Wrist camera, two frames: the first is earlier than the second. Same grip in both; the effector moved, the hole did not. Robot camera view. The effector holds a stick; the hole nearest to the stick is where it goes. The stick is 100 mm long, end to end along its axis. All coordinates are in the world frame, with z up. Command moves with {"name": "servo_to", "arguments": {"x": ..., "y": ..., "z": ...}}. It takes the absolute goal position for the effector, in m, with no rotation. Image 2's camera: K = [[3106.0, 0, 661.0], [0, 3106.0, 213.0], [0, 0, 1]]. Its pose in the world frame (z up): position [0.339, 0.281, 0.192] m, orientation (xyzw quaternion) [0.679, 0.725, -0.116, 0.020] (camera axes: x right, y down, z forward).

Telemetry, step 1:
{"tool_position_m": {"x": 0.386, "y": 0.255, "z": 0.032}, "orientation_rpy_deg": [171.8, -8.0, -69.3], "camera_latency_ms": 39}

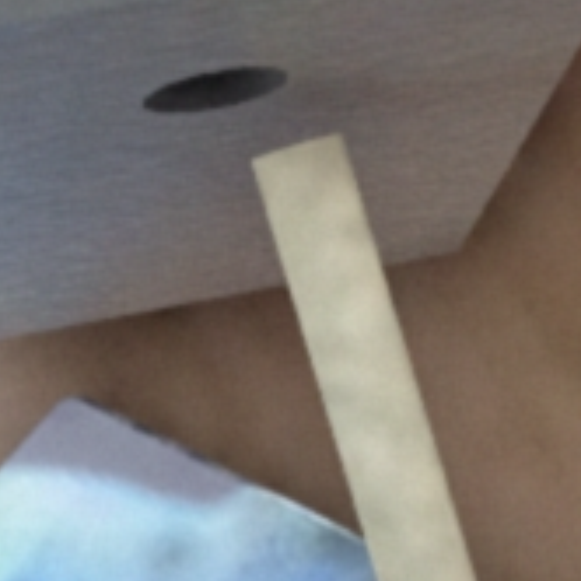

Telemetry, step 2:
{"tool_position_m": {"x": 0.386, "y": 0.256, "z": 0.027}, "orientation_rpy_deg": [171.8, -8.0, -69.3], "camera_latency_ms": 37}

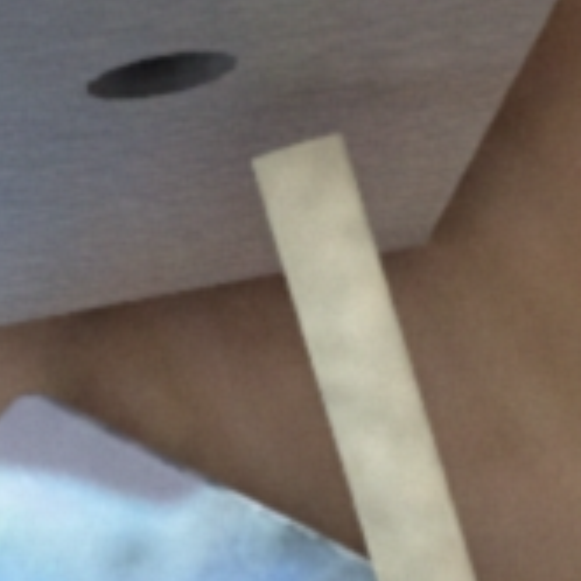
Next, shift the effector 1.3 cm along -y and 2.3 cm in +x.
{"name": "servo_to", "arguments": {"x": 0.409, "y": 0.243, "z": 0.027}}
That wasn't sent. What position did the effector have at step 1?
{"x": 0.386, "y": 0.255, "z": 0.032}
